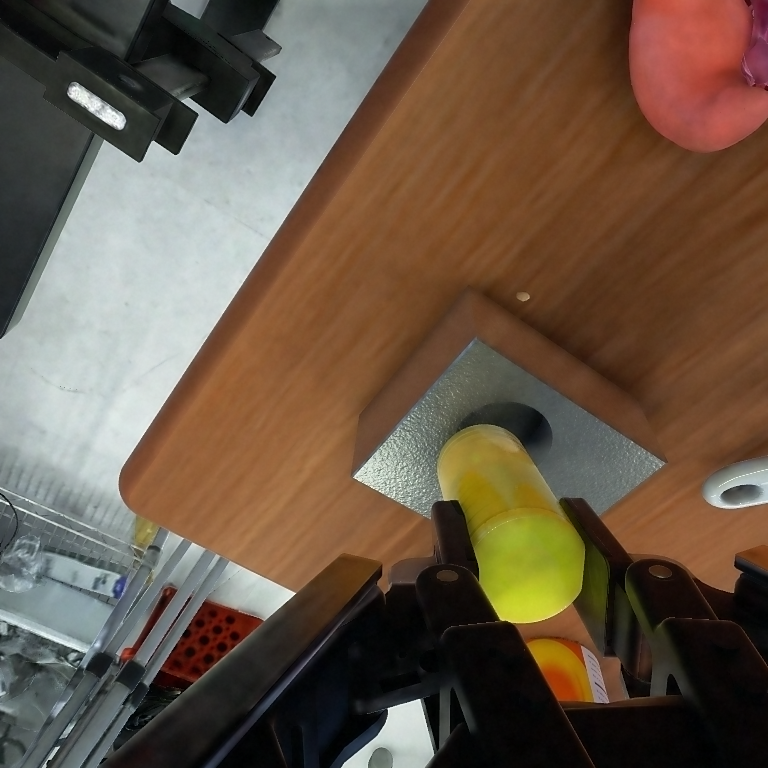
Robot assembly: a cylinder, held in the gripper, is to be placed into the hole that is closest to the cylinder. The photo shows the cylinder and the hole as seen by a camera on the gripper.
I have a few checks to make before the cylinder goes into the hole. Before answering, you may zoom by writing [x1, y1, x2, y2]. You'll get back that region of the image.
[240, 240, 680, 680]
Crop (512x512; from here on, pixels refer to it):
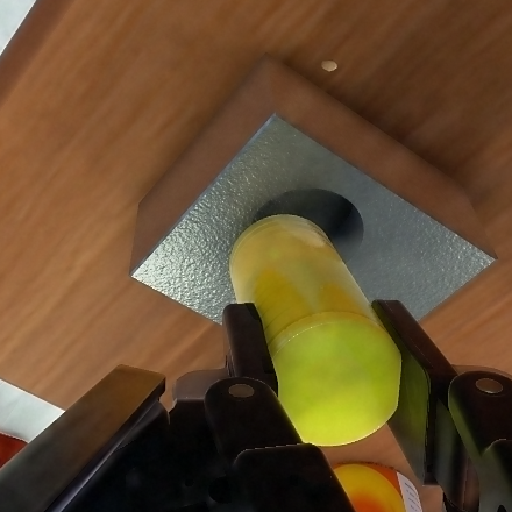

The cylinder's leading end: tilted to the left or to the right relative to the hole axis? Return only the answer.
left

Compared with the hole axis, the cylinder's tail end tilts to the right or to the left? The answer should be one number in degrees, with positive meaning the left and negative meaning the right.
-8

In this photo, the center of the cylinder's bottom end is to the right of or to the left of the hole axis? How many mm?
left, 7.8 mm

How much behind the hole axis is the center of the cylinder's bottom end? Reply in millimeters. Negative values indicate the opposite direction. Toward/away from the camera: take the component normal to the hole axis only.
4.7

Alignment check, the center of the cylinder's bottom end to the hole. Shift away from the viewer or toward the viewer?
toward

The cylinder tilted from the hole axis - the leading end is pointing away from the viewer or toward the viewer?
away

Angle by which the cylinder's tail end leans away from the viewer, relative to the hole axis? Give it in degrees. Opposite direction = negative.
-16
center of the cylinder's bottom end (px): (281, 262)
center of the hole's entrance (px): (305, 234)
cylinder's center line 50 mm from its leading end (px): (322, 359)
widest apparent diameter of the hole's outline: 115 px
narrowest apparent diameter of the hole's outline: 88 px
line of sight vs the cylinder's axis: 26 deg
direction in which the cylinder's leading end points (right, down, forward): [-0.03, -0.28, 0.96]
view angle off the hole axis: 39 deg
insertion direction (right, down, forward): [0.05, -0.55, 0.83]
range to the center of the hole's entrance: 20.7 cm
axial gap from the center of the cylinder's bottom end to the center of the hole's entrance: 5.2 mm
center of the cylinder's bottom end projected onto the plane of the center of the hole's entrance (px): (279, 250)
